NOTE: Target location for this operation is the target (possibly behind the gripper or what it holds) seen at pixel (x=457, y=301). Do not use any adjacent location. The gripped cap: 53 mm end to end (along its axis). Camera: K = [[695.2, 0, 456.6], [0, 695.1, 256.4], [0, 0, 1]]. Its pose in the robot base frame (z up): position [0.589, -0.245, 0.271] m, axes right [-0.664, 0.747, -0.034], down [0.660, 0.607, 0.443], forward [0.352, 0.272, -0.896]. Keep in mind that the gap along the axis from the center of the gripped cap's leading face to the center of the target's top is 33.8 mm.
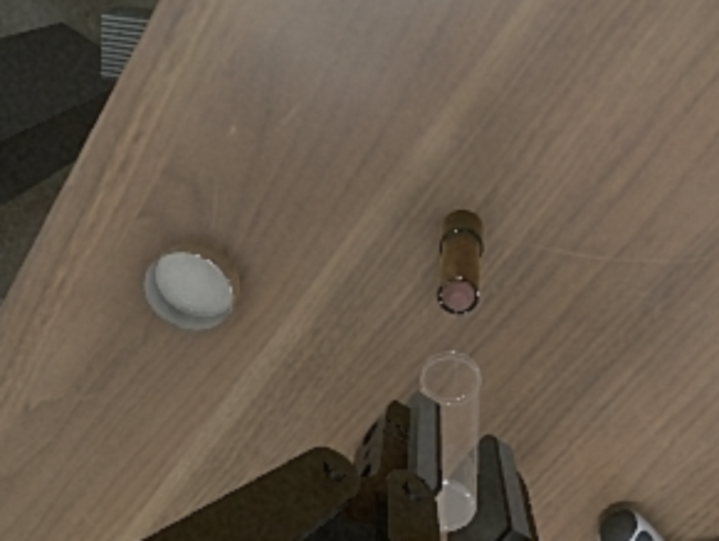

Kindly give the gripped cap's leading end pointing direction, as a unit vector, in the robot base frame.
[-0.01, 0.00, -1.00]
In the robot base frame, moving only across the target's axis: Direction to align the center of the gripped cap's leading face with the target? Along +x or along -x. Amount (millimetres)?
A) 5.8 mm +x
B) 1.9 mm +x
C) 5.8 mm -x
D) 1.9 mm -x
C
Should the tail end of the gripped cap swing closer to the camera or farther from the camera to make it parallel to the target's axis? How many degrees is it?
Closer, 0.2 deg
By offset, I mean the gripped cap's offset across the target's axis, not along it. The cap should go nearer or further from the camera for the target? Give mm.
Nearer, 7.0 mm.
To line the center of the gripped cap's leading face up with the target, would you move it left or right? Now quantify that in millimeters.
Right, 0.5 mm
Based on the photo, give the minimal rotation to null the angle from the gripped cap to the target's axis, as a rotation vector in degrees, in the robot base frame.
[0, 0, 0]
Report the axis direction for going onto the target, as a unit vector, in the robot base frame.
[0.00, 0.00, -1.00]
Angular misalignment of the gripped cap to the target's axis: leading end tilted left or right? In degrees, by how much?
Right, 0.4 deg
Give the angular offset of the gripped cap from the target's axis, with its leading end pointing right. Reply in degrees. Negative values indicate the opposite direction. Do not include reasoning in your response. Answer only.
0.4
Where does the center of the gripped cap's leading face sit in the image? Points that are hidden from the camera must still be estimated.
[451, 375]
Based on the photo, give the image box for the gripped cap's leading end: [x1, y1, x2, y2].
[421, 351, 480, 399]
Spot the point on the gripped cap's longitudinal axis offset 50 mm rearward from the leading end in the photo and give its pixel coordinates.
[441, 499]
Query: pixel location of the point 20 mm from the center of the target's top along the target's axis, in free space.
[455, 332]
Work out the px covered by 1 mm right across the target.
2.9
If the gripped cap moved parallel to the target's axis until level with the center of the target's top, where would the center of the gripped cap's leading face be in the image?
[455, 318]
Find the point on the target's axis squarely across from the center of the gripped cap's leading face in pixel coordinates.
[454, 357]
